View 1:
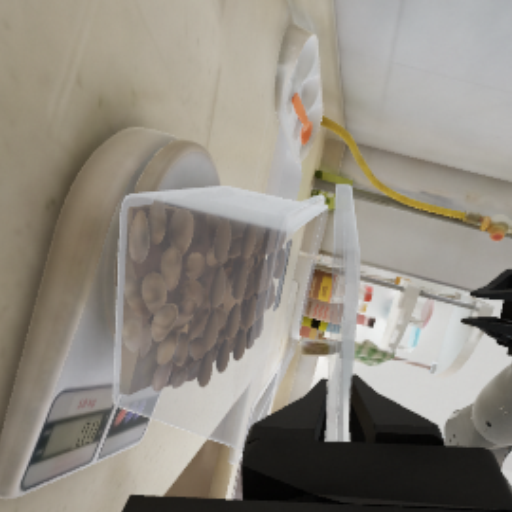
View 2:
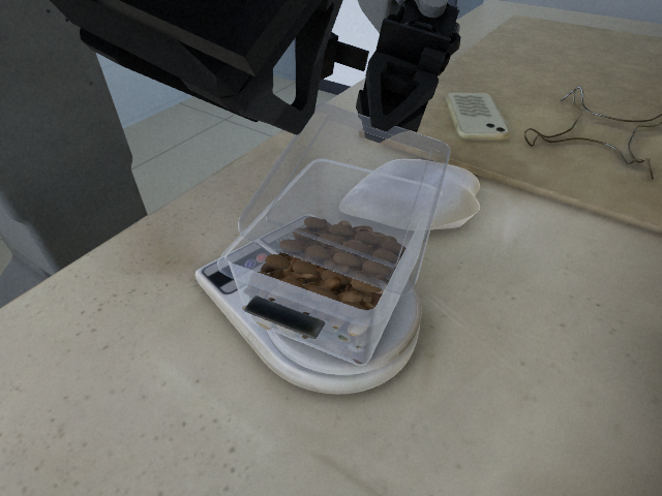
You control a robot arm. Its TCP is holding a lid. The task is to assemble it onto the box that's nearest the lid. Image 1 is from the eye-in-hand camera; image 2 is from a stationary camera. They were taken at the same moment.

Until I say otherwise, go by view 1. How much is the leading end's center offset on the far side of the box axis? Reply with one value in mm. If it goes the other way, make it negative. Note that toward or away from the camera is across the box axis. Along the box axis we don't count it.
-15.3
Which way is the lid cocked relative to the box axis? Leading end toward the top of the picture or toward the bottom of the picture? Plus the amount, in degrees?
down, 13°
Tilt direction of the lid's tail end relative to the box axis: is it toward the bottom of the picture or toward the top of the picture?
up
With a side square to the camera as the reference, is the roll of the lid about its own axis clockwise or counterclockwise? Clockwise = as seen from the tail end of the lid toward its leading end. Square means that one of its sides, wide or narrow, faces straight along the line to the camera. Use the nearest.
counterclockwise
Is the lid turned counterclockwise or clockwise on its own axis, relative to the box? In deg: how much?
counterclockwise, 7°
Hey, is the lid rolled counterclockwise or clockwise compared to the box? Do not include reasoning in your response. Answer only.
counterclockwise
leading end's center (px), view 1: (330,317)
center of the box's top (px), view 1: (293,311)
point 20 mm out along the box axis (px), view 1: (324,319)
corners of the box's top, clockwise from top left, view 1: (290,229), (328,203), (295,349), (243,463)
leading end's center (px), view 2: (355,188)
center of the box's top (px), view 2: (339,220)
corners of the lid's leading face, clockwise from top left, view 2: (315,109), (448,153), (410,300), (233,234)
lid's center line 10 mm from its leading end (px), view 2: (357,179)
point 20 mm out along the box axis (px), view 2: (340,200)
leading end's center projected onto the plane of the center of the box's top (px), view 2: (354,212)
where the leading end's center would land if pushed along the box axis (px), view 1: (291,307)
